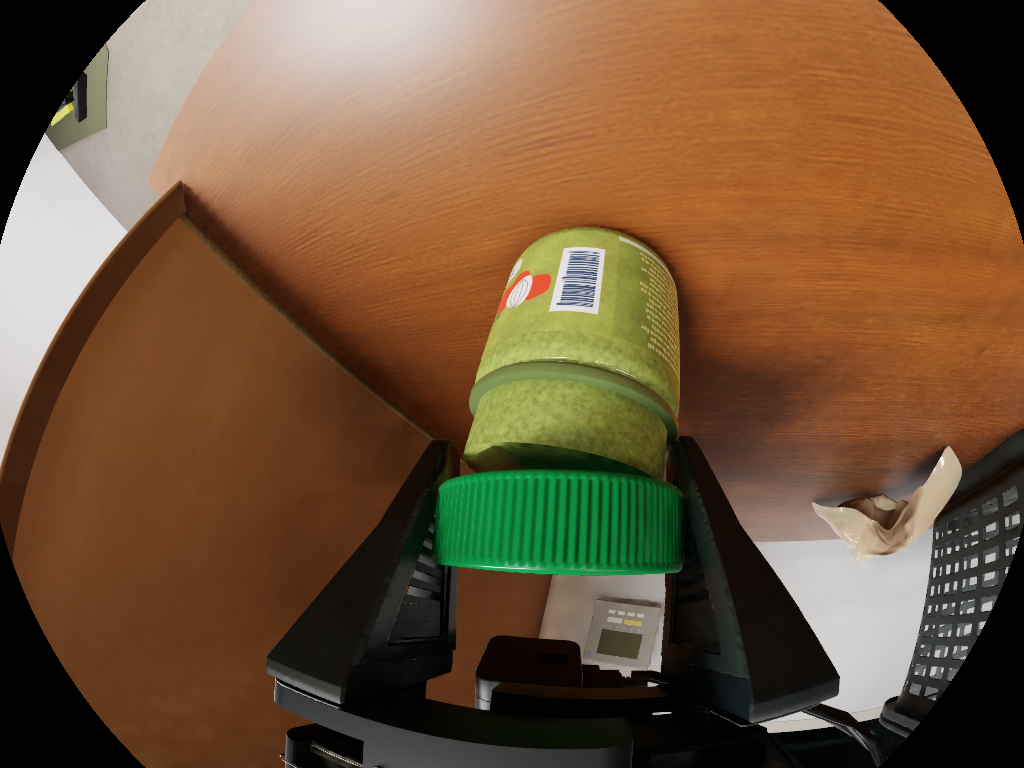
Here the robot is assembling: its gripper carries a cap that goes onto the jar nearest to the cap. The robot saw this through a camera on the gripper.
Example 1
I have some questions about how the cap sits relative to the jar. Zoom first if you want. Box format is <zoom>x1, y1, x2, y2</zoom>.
<zoom>360, 300, 810, 750</zoom>
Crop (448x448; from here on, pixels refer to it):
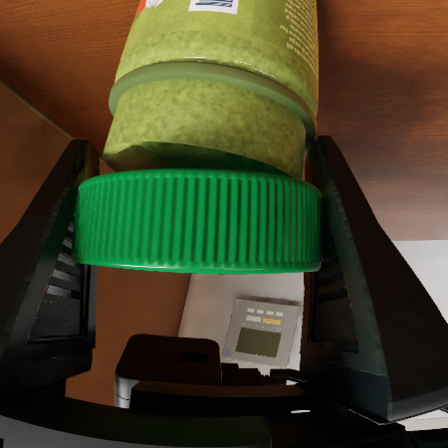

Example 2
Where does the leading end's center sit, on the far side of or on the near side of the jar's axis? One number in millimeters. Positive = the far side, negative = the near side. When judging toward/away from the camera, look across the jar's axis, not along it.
-4.3

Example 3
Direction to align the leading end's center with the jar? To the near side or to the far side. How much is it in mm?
far side, 4.3 mm

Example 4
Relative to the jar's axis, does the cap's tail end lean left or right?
right
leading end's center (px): (199,202)
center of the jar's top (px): (199,181)
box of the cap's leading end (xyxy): [78, 168, 320, 219]
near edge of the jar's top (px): (205,147)
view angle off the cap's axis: 79°
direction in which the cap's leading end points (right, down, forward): [0.08, -0.87, 0.49]
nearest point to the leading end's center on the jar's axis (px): (194,204)
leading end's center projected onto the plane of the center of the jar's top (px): (203,178)
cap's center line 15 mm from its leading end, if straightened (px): (188,254)
